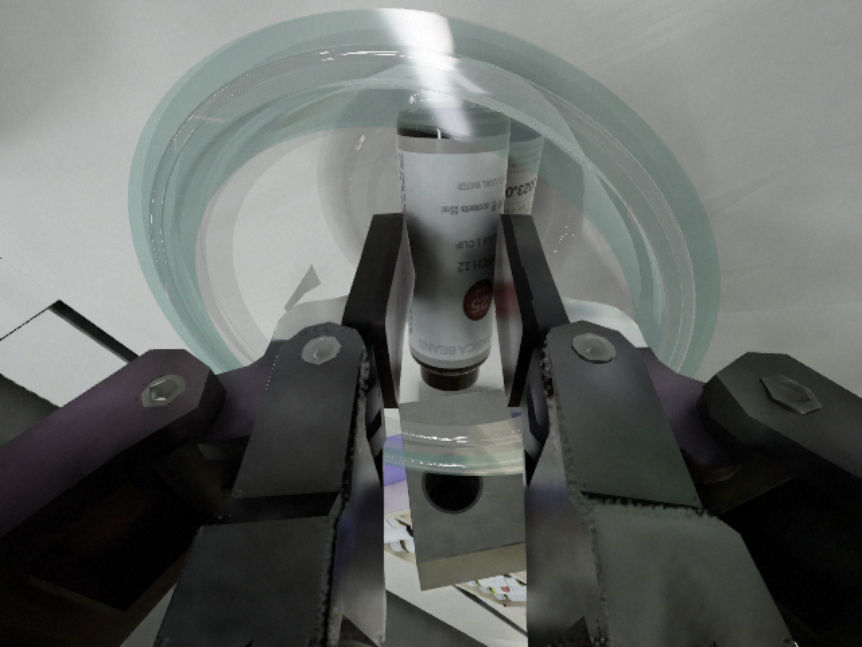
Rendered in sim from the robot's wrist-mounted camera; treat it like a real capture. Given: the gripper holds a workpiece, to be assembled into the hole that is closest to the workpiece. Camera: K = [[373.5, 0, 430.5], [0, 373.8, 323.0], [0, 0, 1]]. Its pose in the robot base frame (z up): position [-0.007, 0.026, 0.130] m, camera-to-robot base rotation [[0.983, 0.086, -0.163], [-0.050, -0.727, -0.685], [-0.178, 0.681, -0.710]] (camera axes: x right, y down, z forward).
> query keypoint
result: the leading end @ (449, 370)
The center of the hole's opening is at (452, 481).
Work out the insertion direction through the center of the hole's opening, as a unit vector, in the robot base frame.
[-0.03, -1.00, 0.00]

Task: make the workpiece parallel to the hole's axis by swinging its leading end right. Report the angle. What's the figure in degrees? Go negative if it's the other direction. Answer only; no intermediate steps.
-0.5

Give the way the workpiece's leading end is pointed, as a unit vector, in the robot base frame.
[0.00, -0.98, 0.19]

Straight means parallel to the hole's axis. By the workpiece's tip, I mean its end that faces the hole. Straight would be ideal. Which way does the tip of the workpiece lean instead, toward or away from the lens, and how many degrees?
Toward the lens, 10.8°

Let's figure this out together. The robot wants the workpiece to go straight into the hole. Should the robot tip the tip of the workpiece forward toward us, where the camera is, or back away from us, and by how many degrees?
Back away from us, 10.8 degrees.

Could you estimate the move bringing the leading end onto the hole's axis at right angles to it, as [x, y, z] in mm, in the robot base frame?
[2.1, -0.1, -0.4]

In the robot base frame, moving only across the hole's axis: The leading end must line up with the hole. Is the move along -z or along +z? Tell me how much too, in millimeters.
0.4 mm -z

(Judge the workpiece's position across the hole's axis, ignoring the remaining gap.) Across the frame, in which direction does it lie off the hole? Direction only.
left

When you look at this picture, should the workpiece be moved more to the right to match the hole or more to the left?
right

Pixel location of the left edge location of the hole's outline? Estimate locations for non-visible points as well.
(424, 480)

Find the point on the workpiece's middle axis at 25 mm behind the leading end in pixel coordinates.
(450, 300)

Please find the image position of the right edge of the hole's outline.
(479, 483)

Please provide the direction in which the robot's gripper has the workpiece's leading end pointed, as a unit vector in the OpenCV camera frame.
[0.02, 0.84, 0.54]

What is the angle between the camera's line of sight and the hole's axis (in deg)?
23.5

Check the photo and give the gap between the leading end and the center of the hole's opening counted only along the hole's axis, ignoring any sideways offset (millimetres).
79.0

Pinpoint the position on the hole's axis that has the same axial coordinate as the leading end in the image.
(456, 370)

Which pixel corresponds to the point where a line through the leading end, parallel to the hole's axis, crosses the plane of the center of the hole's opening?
(447, 481)

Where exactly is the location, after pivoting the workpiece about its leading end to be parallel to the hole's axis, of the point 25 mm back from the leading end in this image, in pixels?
(450, 310)
